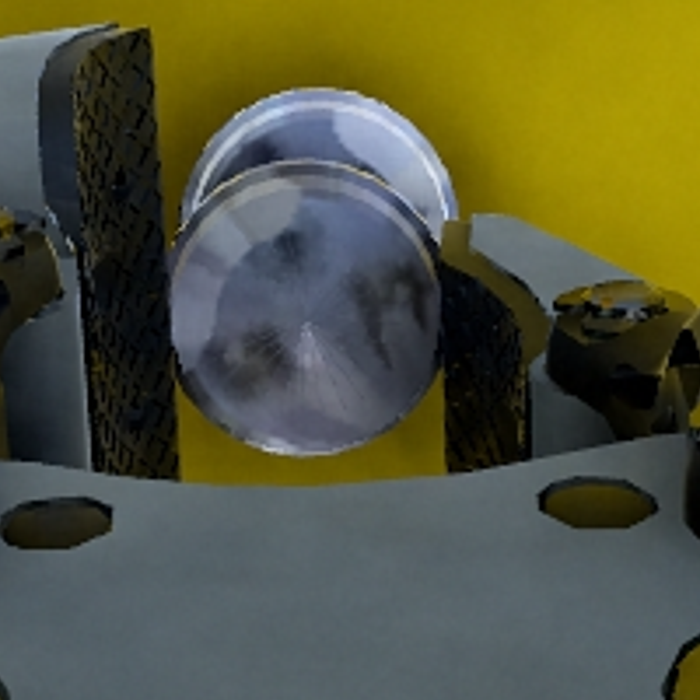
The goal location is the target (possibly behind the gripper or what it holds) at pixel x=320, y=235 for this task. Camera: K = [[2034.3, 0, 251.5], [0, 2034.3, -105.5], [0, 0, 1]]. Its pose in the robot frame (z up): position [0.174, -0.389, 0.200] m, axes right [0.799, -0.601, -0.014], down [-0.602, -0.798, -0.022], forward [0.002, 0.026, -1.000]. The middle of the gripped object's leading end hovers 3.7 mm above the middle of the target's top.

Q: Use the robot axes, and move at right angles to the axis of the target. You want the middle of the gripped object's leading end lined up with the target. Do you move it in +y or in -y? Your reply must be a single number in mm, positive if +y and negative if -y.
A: 3
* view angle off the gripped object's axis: 14 degrees
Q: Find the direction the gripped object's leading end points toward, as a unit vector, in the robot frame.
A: [0.04, 0.05, -1.00]
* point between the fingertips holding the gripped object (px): [305, 304]
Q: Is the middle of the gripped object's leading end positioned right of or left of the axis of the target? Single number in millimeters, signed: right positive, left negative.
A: -1
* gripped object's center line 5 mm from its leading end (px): [305, 316]
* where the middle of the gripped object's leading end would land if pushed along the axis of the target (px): [304, 294]
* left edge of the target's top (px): [191, 235]
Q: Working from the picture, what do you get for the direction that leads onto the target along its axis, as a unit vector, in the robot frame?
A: [0.00, 0.00, -1.00]
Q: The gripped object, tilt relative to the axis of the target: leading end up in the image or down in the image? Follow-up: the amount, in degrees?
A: up, 4 degrees
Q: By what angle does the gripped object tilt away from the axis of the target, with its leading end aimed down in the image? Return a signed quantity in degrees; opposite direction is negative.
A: -4
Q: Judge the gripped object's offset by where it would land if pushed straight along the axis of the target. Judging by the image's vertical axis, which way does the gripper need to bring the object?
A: Up
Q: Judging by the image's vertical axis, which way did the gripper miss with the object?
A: Down
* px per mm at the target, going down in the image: 11.0
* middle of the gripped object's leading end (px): [304, 302]
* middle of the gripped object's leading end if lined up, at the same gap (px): [321, 241]
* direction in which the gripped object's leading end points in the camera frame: [0.01, -0.04, 1.00]
